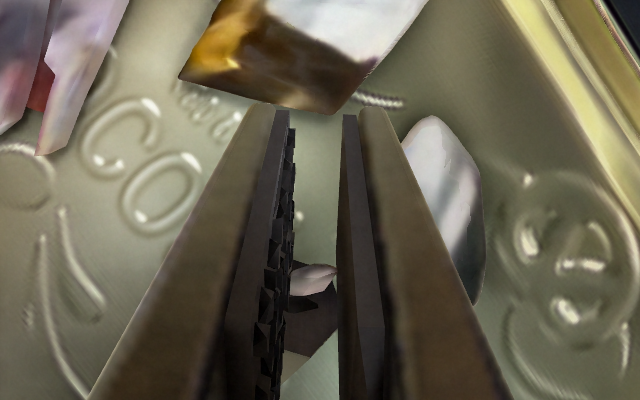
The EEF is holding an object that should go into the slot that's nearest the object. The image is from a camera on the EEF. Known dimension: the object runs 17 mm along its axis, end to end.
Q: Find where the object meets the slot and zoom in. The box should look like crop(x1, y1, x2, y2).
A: crop(240, 210, 360, 330)
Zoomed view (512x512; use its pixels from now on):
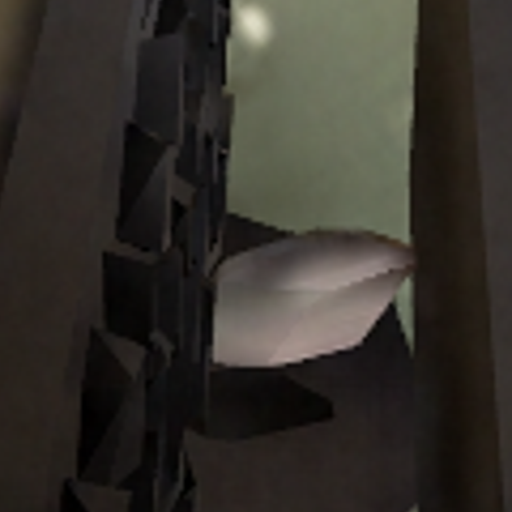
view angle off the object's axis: 13°
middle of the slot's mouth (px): [233, 404]
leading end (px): [266, 345]
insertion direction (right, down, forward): [-0.26, 0.46, 0.85]
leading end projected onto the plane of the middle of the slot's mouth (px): [262, 351]
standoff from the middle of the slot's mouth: 0.7 mm
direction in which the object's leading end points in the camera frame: [-0.16, 0.34, 0.93]

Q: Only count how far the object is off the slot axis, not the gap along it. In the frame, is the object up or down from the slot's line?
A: It's up from the line in the frame.

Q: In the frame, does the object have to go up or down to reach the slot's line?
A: It has to go down in the frame.

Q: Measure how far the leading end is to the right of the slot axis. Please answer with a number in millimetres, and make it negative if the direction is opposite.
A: 1.1

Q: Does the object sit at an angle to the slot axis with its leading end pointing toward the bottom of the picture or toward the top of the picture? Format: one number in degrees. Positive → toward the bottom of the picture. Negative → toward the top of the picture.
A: -8

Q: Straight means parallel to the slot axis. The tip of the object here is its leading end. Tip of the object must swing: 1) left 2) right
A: 1

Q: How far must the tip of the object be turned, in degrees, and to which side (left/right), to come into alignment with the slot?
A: 6 degrees, left
